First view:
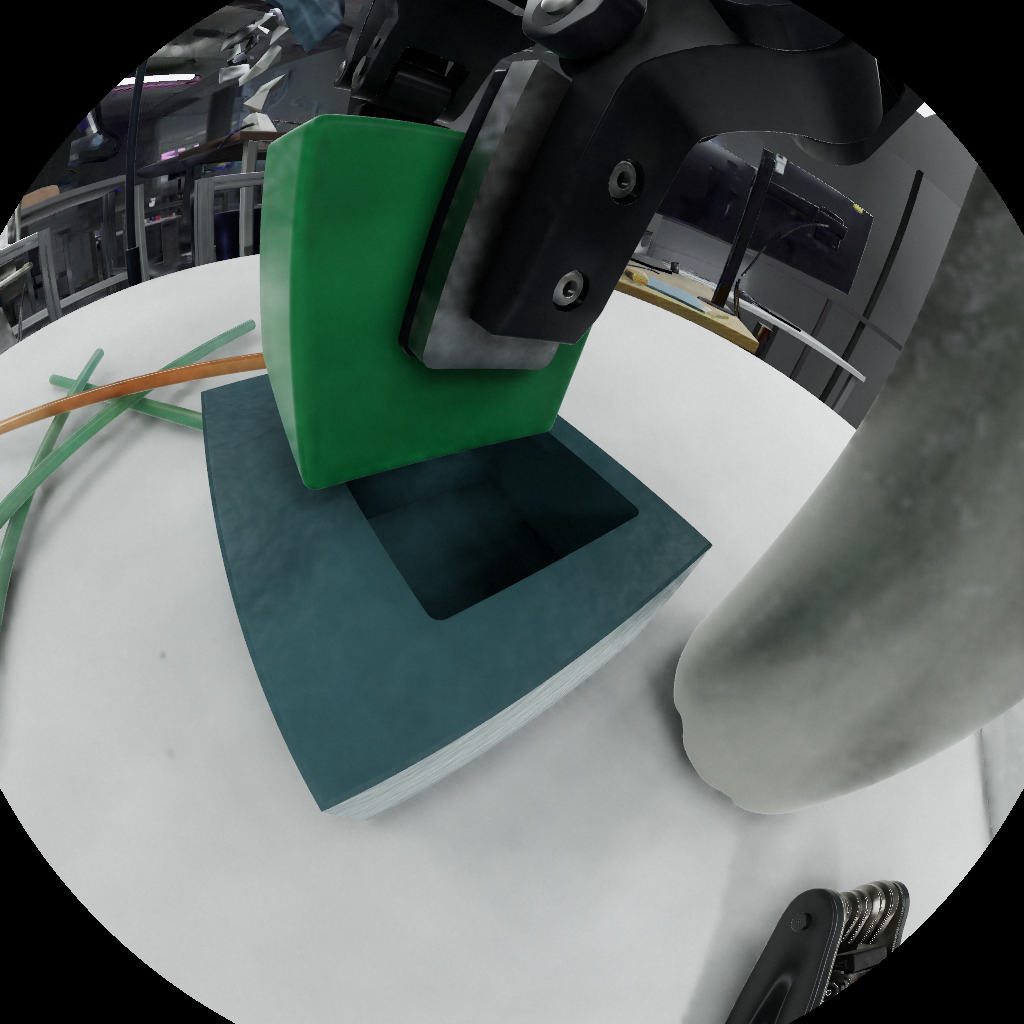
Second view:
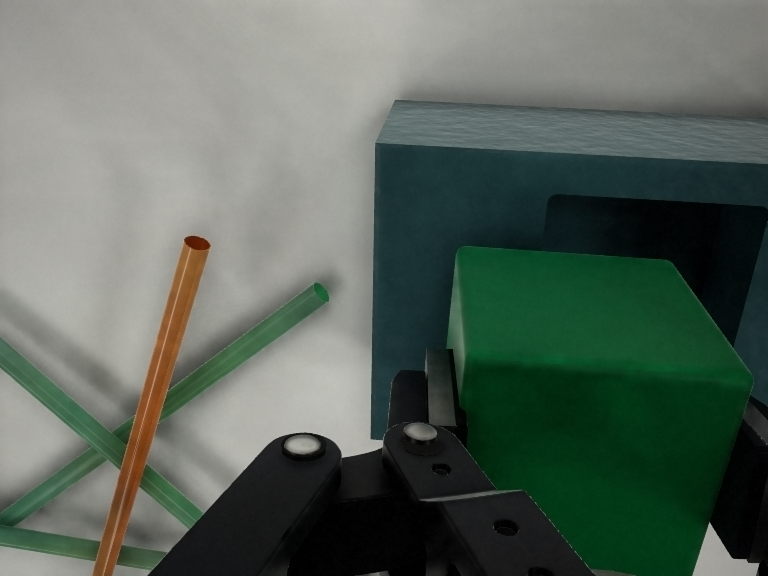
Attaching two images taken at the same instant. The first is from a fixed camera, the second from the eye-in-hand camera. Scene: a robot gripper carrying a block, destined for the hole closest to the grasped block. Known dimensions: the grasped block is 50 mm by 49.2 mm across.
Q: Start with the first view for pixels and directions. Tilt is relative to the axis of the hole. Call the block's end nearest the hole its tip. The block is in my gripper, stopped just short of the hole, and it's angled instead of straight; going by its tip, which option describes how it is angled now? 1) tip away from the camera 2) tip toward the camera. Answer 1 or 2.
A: 1
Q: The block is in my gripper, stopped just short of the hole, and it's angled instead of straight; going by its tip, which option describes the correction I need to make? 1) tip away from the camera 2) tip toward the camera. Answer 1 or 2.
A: 2
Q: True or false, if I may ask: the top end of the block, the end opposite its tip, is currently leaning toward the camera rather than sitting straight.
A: True
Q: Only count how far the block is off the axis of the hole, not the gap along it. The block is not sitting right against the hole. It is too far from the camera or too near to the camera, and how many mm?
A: Too far from the camera, by 13.2 mm.
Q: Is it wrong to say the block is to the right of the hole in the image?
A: Yes
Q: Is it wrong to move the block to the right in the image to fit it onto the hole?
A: No
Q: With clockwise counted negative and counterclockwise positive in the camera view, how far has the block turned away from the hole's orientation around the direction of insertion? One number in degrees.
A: -2°
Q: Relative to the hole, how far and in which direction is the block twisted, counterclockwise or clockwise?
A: It's twisted 2° clockwise.
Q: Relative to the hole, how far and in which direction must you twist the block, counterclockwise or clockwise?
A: Twist it 2° counterclockwise.
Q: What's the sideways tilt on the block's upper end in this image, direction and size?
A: Right, 3°
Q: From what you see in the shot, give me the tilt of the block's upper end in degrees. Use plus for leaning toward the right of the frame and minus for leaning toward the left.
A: 3°
